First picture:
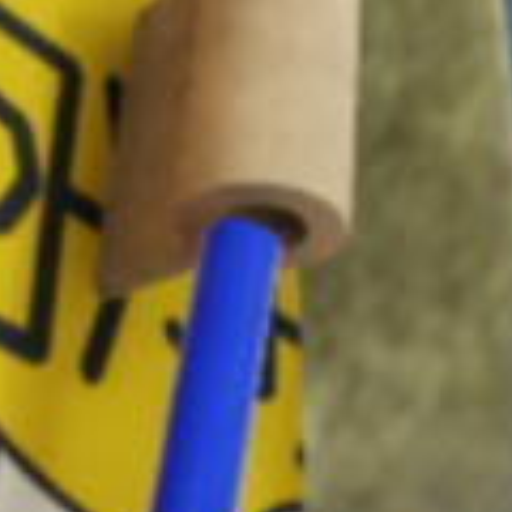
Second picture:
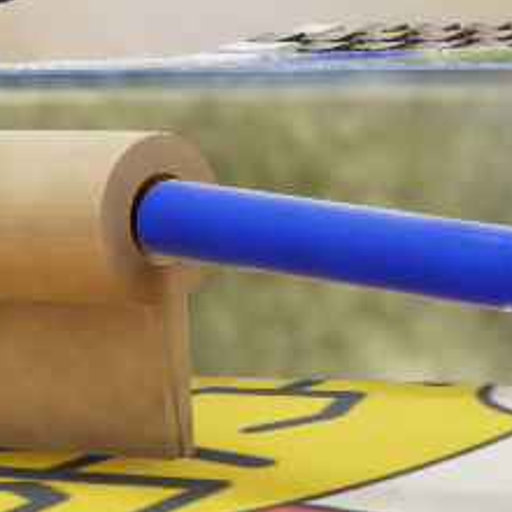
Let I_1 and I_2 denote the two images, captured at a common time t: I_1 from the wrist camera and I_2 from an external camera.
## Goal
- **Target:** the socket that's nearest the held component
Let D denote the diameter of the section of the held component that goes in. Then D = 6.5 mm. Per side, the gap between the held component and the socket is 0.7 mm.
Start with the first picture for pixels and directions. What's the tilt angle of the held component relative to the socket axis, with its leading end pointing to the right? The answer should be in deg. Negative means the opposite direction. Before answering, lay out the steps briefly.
Leading end at [242, 237]
20 mm back along its center line: [201, 467]
If it were straight, that would be at [223, 465]
The difference has a component of 22.3 px to the left
At about 13.1 px/mm, that's 22.3 / 13.1 = 1.7 mm
Its rear end leans asin(1.7 / 20) = 5° that way, so its leading end points to the right
Final answer: 5

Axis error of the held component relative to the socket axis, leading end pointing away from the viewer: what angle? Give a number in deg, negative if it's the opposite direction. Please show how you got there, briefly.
If it were straight, the held component would be seen about 60° from end-on
It's seen about 63° from end-on
Its rear end leans 63 - 60 = 3° away from the viewer, so its leading end points toward the viewer
Final answer: -3

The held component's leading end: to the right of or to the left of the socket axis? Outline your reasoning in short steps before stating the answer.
Leading end at [242, 237], socket at [261, 229]
Gap along the axis ≈ 2.3 mm
Pushed straight in, it lands at [244, 213]
Its miss has a component of 18.2 px to the left
Scale that way ≈ 11.85 px/mm
Offset = 18.2 / 11.85 = 1.5 mm
Final answer: Left

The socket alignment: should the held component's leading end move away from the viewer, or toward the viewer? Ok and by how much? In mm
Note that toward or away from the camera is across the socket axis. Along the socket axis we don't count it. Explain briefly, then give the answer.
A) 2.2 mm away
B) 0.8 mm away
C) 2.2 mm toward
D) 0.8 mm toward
The first picture: leading end at [242, 237], socket at [261, 229]
The second picture: leading end at [163, 217], socket at [164, 218]
Let g be the gap along the axis, d the offset away from the first picture's camera, and s the offset to the right in the first picture
s ≈ -1.5 mm
In the first picture it looks 0.8 mm out along the axis: 0.86 g + 0.51 d = 0.8
In the second picture it looks -0.1 mm across the axis (down is positive): 0.59 d - 0.81 s = -0.1
Solving: g = 2.3 mm, d = -2.2 mm
Final answer: A
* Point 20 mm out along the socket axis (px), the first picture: [244, 449]
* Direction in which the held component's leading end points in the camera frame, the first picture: [0.13, -0.91, 0.39]
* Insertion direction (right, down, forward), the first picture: [0.04, -0.90, 0.44]
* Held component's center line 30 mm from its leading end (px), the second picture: [478, 264]
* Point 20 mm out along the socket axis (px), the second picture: [366, 224]
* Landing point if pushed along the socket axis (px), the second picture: [140, 217]
